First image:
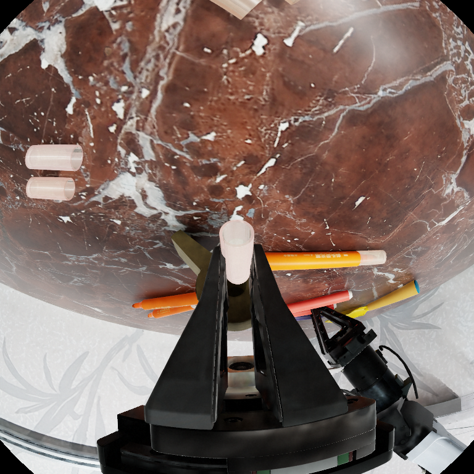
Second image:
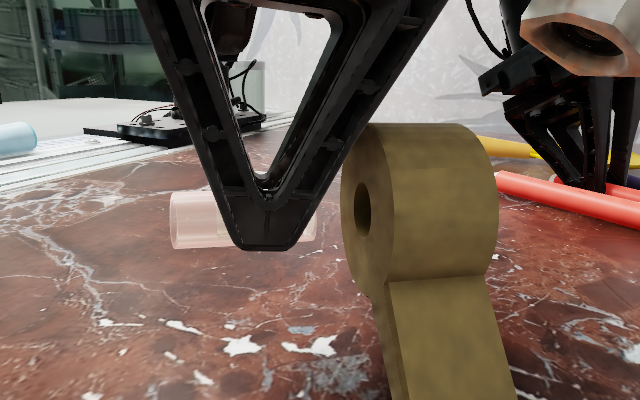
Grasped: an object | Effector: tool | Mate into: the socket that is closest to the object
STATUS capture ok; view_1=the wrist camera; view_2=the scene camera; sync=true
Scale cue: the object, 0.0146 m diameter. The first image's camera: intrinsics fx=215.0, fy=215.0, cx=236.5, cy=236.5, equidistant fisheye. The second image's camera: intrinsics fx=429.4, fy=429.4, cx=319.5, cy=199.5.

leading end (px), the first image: (237, 272)
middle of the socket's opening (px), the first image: (233, 284)
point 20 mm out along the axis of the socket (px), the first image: (232, 269)
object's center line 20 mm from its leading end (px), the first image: (237, 253)
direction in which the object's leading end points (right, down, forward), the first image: [0.01, 0.59, 0.81]
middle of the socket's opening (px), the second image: (361, 210)
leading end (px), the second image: (311, 214)
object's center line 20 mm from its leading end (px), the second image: (236, 217)
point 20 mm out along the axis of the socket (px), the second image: (288, 213)
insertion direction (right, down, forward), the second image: [0.98, -0.03, 0.21]
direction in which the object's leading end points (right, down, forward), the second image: [0.98, -0.03, 0.20]
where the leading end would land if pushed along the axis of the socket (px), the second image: (358, 212)
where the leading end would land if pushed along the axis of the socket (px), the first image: (238, 282)
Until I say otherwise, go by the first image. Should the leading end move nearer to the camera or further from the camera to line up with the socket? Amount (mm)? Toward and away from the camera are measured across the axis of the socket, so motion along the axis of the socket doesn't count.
nearer, 1.5 mm
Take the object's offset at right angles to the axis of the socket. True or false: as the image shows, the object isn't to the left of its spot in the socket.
True
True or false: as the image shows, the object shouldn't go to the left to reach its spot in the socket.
False
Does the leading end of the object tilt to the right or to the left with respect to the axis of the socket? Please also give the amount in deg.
left, 1°
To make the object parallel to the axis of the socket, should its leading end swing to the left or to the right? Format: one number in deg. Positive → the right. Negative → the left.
1
